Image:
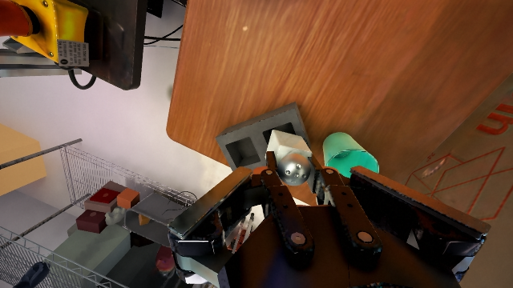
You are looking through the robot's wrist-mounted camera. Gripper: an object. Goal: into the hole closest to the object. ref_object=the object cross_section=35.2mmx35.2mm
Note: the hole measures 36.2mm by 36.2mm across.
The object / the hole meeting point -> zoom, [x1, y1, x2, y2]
[240, 100, 370, 230]
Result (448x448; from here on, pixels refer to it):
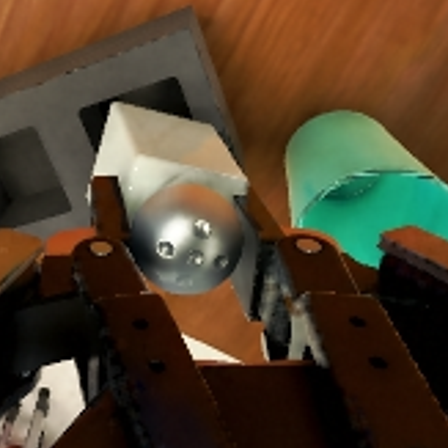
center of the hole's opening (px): [144, 140]
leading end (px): [149, 162]
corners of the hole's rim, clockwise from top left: [76, 110], [176, 74], [212, 170], [114, 199]
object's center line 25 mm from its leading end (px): [159, 184]
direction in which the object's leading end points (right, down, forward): [0.02, -0.24, 0.97]
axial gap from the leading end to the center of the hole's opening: 6.4 mm
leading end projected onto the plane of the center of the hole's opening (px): [150, 154]
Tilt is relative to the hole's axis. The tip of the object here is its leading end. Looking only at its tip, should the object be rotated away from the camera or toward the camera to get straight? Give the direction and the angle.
Toward the camera, 11°
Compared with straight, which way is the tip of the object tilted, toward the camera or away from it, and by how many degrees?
Away from the camera, 11°
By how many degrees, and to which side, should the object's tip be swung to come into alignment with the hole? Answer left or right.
9 degrees, right
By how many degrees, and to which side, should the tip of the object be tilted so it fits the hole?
9° to the right
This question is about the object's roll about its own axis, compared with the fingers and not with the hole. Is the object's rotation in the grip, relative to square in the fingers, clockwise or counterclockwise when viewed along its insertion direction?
Clockwise
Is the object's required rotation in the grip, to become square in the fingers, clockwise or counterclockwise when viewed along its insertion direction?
Counterclockwise
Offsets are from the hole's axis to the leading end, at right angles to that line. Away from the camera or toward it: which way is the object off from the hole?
away
